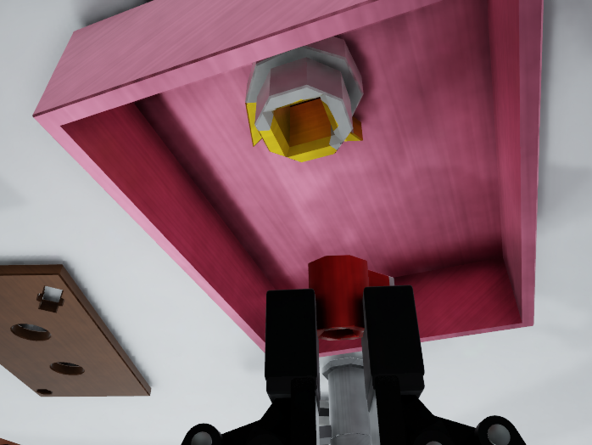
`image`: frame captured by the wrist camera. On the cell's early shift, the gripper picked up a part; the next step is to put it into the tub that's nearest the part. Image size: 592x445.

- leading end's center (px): [353, 270]
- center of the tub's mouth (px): [348, 248]
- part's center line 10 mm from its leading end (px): [356, 315]
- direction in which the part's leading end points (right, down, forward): [-0.02, -0.92, 0.39]
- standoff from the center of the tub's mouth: 2.3 mm
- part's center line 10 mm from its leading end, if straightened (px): [356, 311]
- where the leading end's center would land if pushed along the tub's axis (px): [352, 261]
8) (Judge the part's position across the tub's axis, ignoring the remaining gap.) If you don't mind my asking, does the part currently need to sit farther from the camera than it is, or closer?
closer
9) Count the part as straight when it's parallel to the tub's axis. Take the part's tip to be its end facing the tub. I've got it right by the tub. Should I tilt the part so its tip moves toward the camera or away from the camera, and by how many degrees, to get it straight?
Tip away from the camera, 14°
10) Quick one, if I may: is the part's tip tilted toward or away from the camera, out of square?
Toward
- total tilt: 14°
